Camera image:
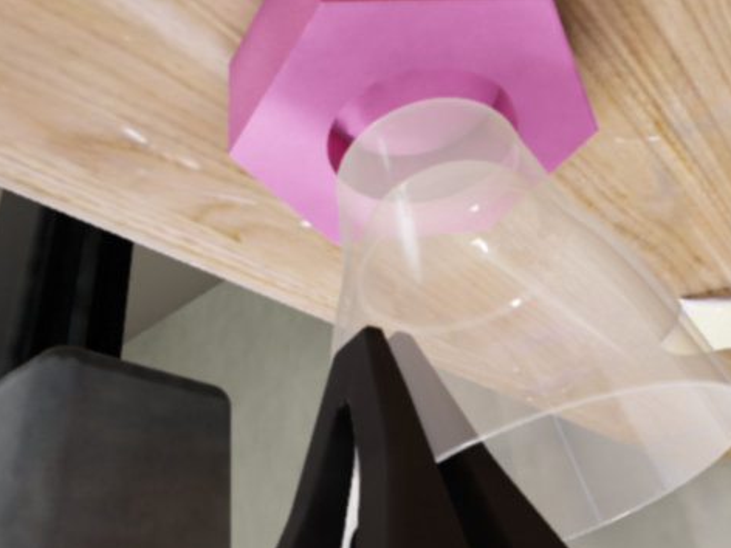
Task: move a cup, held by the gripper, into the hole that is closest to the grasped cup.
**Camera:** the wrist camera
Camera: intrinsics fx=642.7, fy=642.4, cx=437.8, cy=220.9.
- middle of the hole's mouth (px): (424, 142)
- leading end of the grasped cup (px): (427, 169)
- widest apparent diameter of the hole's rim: 193 px
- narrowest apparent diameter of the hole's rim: 132 px
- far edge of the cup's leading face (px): (441, 225)
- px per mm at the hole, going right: 2.9
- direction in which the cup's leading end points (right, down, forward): [-0.27, -0.72, 0.64]
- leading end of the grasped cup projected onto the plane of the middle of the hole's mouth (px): (419, 132)
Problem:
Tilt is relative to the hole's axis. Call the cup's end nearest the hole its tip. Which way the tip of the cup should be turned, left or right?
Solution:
It should be turned to the right.
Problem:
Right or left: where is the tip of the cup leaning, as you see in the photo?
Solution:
left
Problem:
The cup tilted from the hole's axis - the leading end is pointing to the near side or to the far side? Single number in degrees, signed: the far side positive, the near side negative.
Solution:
4
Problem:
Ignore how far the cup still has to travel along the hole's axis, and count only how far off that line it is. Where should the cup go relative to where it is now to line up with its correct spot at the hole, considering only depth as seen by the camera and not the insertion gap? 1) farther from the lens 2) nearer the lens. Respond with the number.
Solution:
1
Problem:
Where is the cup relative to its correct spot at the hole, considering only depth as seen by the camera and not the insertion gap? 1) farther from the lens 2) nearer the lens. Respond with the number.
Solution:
2
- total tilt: 7 deg
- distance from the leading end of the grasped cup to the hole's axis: 5.7 mm
